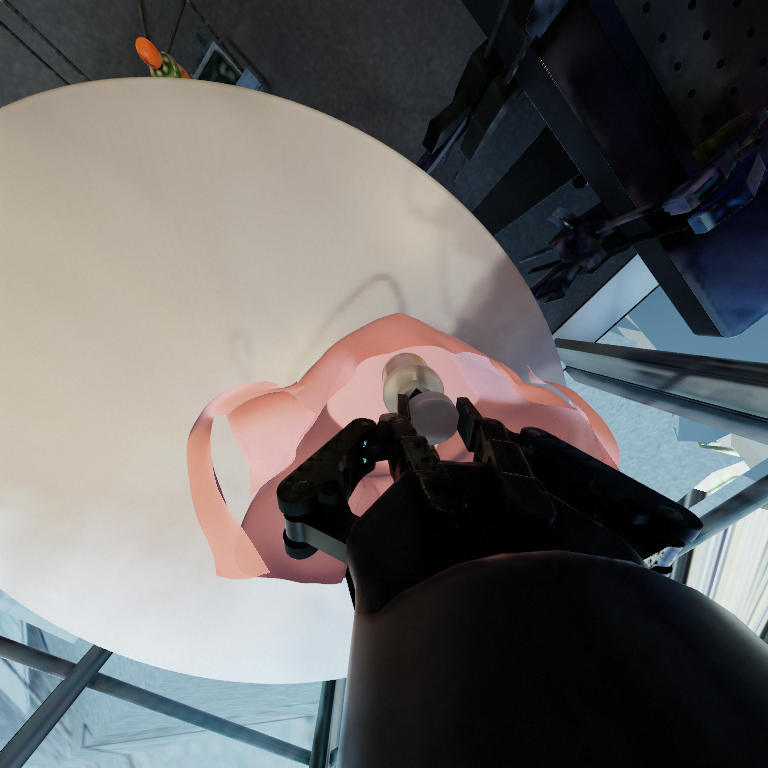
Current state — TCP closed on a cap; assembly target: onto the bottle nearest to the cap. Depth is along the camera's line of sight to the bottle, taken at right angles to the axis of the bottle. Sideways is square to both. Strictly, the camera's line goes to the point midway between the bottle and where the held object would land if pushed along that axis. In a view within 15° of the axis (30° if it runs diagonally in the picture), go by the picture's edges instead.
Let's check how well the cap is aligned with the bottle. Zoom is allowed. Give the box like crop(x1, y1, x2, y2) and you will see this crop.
crop(390, 360, 490, 460)
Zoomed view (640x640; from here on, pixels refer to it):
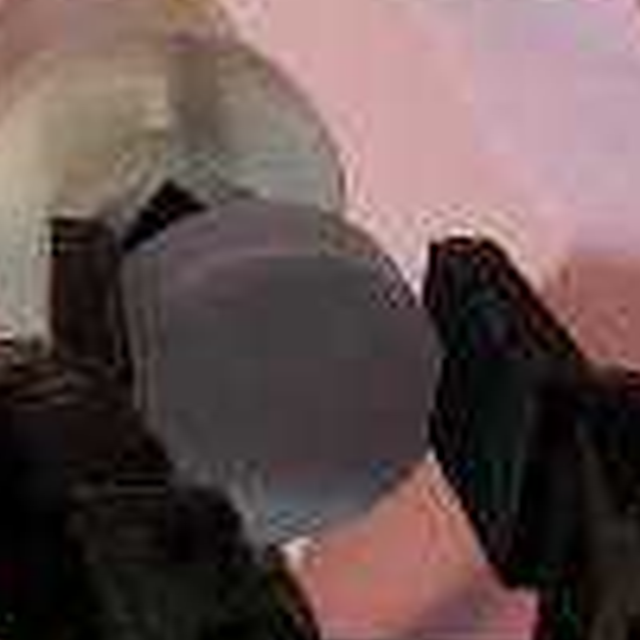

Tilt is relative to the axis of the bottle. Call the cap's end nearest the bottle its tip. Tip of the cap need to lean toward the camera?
No

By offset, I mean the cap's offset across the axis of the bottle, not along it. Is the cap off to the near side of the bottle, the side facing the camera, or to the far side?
far

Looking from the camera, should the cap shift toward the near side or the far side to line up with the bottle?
Near side

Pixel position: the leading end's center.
[249, 347]

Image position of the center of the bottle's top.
[181, 292]

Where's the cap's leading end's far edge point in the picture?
[305, 467]

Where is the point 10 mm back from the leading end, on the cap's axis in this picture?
[268, 396]

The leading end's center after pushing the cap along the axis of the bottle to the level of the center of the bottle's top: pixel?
[233, 315]

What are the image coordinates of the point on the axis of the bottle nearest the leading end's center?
[194, 323]

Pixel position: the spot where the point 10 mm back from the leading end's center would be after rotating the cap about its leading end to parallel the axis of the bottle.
[268, 385]
